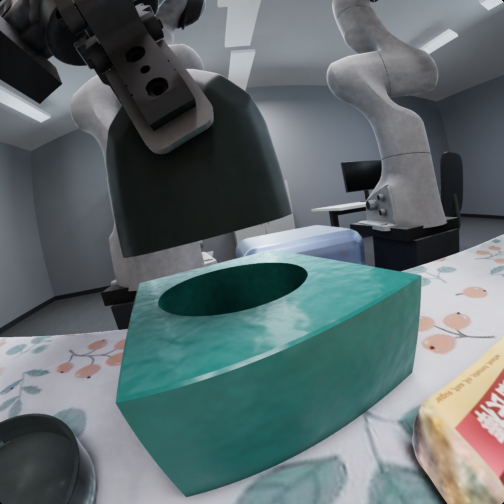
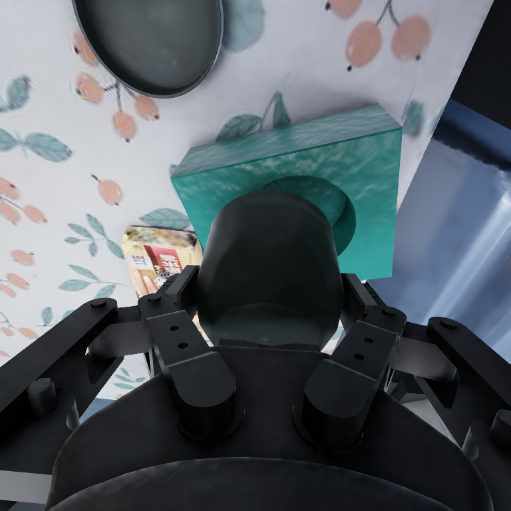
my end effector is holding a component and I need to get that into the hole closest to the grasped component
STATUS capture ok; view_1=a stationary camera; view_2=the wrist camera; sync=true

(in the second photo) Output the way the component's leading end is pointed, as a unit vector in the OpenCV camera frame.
[0.06, -0.61, 0.79]

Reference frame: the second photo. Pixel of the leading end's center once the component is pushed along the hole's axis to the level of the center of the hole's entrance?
[271, 220]

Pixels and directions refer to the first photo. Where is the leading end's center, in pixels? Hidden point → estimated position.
[207, 232]

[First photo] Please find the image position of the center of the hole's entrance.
[231, 283]

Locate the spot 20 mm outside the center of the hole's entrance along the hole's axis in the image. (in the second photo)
[297, 247]

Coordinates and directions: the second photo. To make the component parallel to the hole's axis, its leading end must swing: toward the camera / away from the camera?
toward

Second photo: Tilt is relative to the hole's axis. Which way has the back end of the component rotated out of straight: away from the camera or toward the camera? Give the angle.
Toward the camera, 3°

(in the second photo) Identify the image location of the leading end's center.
[270, 248]

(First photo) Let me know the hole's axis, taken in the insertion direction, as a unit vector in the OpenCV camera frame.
[0.18, 0.97, 0.17]

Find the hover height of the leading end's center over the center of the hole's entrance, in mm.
30.2

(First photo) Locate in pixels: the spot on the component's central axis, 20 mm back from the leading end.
[196, 189]

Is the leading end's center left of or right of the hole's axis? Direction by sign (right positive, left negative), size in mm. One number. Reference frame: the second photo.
-17.2

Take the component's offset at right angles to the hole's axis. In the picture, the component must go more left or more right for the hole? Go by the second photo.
More right

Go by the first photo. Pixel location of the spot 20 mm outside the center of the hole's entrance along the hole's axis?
[224, 247]

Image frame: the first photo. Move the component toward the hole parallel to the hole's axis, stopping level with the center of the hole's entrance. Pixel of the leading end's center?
[220, 296]

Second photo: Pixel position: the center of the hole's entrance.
[296, 229]

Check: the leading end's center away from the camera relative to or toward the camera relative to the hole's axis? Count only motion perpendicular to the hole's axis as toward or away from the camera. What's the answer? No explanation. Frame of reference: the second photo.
toward

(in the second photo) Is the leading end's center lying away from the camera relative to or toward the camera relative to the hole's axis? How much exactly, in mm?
7.9 mm toward

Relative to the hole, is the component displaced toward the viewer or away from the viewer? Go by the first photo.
Toward the viewer

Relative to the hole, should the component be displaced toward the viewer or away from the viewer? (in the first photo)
Away from the viewer
